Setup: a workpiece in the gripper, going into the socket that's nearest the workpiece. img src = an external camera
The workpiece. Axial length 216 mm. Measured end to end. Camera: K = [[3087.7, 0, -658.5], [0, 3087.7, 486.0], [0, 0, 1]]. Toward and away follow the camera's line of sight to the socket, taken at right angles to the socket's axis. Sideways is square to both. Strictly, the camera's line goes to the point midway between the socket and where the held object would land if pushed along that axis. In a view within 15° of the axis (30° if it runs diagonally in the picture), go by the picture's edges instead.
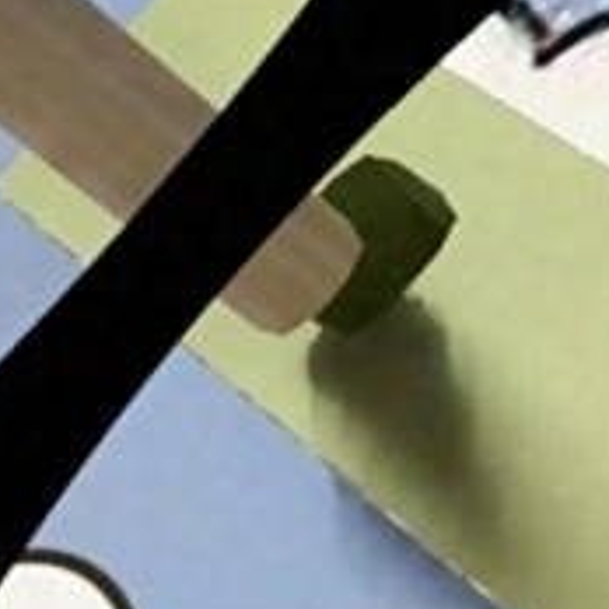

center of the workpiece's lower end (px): [295, 271]
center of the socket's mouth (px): [358, 243]
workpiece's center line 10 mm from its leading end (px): [186, 181]
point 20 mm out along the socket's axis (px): [130, 35]
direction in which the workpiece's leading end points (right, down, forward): [0.68, 0.36, 0.64]
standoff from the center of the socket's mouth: 6 mm
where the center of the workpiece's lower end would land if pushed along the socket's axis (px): [359, 327]
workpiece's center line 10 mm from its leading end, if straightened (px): [178, 168]
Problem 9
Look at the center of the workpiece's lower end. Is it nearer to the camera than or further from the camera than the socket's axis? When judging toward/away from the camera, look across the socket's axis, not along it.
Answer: nearer
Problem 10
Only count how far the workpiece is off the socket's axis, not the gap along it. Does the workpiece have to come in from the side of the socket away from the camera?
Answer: No
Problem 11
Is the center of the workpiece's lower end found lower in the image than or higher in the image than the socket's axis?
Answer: lower
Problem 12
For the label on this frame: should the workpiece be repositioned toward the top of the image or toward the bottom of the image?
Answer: Top
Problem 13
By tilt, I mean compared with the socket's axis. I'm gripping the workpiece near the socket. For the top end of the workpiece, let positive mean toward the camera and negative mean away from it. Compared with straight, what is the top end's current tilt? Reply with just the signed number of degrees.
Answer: 5.2
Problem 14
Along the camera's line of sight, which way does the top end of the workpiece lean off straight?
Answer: Toward the camera
